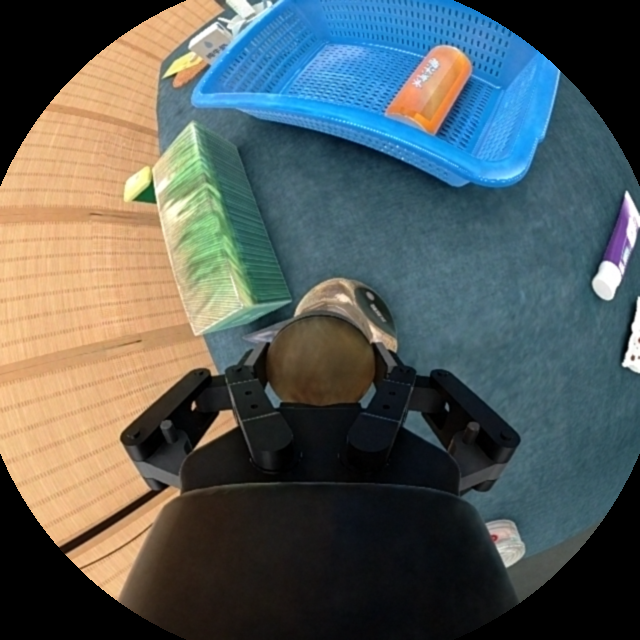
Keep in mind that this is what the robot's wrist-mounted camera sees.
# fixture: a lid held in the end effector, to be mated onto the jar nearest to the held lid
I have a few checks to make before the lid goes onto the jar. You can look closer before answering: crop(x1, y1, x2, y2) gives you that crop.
crop(220, 250, 400, 430)
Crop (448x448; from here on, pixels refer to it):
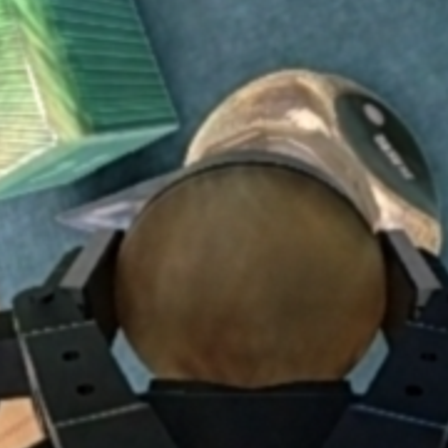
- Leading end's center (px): [250, 272]
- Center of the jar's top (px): [268, 232]
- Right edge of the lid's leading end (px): [374, 268]
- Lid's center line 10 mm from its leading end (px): [250, 287]
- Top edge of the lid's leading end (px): [250, 148]
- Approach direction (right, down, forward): [0.35, -0.13, 0.93]
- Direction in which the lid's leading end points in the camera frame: [0.01, -0.21, 0.98]
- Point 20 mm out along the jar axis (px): [242, 250]
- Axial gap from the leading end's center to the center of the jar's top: 13.2 mm
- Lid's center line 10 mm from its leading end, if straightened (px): [236, 284]
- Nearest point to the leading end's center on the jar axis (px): [252, 244]
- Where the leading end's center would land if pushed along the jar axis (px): [266, 259]
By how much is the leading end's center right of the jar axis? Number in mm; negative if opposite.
-0.5
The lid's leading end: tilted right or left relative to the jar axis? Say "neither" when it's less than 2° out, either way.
Left
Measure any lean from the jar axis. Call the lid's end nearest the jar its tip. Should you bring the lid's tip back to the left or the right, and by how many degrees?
The right, 20°
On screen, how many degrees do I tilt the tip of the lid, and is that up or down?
4°, down
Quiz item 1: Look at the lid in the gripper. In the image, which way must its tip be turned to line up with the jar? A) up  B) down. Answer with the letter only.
B
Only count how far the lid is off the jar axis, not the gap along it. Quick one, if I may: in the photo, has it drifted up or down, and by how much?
Down, 7.8 mm
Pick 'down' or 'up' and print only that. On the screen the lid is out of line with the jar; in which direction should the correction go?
up
